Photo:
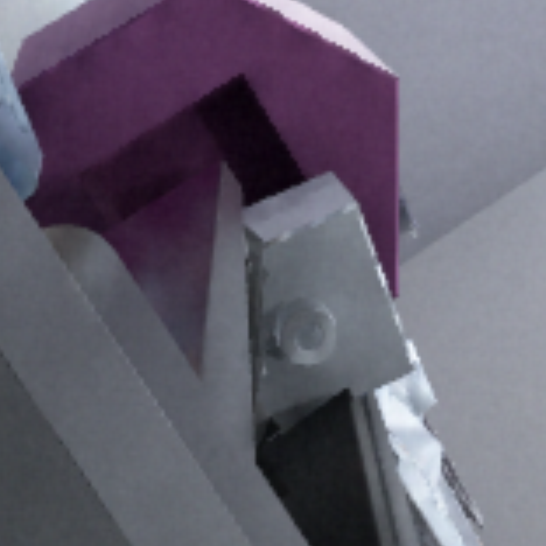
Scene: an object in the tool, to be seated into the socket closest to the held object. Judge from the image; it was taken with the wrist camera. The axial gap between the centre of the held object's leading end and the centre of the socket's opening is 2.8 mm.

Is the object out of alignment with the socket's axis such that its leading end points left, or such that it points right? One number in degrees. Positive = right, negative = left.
-2
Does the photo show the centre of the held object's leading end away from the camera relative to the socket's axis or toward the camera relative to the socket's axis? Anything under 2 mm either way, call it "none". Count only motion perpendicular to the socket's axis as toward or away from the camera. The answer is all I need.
away
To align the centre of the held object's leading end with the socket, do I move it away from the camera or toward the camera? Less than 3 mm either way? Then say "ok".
toward
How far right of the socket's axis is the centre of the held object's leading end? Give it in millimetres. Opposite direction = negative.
4.7
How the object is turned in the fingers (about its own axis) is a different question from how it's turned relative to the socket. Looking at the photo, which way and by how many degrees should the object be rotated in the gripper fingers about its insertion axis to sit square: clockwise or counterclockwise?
counterclockwise, 12°
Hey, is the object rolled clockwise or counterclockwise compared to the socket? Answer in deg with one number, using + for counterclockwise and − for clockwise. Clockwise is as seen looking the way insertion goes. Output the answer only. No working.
-10
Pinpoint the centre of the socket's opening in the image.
[208, 201]
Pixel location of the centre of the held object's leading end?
[281, 281]
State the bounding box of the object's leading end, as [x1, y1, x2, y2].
[173, 170, 385, 394]
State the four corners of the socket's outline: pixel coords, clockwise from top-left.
[76, 174], [242, 72], [334, 226], [174, 330]
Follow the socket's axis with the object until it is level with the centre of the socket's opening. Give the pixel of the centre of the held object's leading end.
[277, 271]
